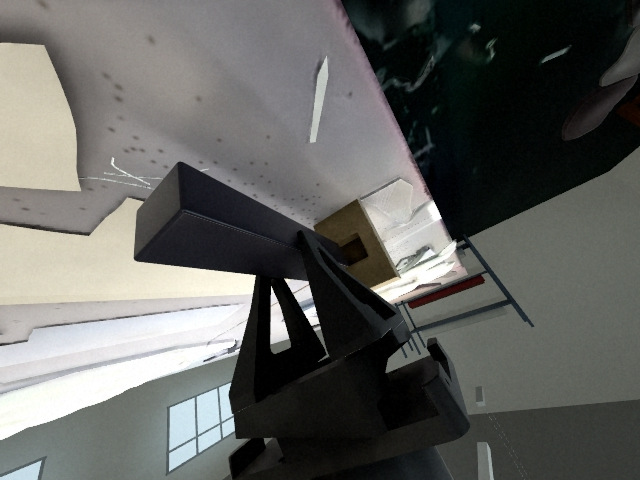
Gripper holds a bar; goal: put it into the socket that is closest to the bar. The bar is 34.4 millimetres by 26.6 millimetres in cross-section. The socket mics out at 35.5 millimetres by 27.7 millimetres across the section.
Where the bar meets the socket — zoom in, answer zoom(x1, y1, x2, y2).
zoom(230, 170, 420, 360)
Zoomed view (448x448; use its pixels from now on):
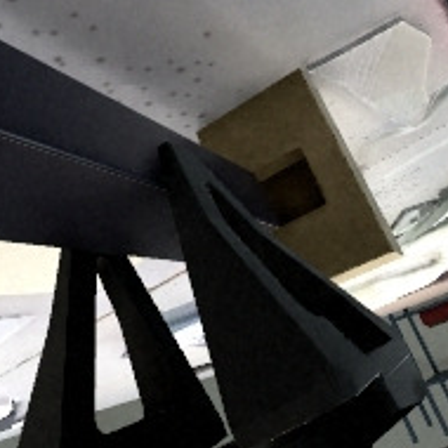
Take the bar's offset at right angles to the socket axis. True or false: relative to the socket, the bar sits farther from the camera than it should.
True
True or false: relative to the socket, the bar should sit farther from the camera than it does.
False
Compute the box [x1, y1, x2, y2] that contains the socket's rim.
[231, 145, 327, 241]
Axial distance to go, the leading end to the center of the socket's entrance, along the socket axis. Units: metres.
0.0062 m
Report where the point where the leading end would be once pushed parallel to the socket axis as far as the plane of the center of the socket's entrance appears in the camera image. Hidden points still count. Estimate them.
(241, 221)
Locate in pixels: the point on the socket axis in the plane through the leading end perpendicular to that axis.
(270, 190)
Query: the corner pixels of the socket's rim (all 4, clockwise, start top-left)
(231, 184), (300, 145), (327, 203), (252, 241)
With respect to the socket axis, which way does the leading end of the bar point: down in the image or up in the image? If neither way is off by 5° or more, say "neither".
neither
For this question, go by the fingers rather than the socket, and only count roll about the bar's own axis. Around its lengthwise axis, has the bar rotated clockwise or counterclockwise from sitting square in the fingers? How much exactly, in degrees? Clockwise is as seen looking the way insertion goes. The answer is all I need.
clockwise, 2°
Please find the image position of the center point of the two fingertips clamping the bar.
(127, 183)
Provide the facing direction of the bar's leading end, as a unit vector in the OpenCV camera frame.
[0.50, 0.24, 0.83]
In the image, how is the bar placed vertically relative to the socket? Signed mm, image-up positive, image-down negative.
-16.6 mm
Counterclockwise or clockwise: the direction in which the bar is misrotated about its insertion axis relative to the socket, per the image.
counterclockwise
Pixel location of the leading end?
(235, 219)
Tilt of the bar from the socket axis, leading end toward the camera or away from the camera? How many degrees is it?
0°
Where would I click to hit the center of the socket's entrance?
(276, 193)
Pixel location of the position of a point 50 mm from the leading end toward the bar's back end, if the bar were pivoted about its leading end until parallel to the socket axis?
(166, 198)
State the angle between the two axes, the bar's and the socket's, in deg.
0°
